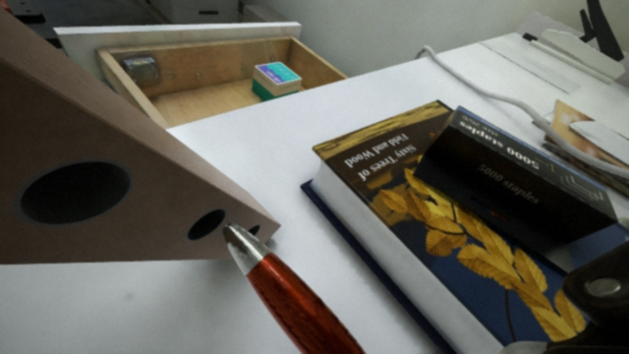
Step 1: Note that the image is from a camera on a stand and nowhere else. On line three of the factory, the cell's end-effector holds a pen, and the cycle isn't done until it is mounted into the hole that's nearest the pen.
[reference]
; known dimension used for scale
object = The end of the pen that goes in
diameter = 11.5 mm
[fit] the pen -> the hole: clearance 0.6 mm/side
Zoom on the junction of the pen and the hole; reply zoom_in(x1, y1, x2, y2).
zoom_in(130, 140, 320, 330)
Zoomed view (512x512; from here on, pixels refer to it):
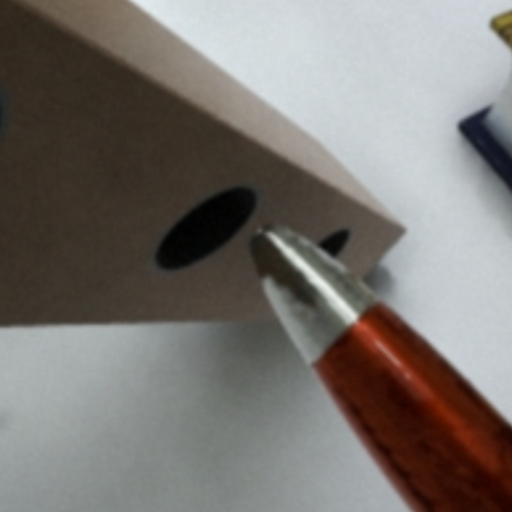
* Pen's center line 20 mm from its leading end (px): [377, 366]
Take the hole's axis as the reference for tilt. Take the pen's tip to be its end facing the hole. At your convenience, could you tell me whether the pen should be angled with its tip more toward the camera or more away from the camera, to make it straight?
Away
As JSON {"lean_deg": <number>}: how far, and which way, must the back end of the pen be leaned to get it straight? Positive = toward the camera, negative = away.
{"lean_deg": 7}
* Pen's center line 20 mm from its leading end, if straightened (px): [378, 363]
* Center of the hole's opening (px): [209, 228]
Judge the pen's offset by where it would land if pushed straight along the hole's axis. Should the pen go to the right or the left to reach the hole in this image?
The left
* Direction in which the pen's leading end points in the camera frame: [-0.70, -0.69, 0.17]
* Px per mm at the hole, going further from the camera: 3.7
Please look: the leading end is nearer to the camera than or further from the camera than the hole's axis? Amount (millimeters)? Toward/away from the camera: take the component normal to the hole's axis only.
1 mm nearer
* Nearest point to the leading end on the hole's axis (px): [235, 258]
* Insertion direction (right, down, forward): [-0.72, -0.63, 0.27]
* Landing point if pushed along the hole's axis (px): [234, 203]
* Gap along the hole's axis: 5 mm
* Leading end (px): [261, 233]
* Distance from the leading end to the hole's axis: 4 mm
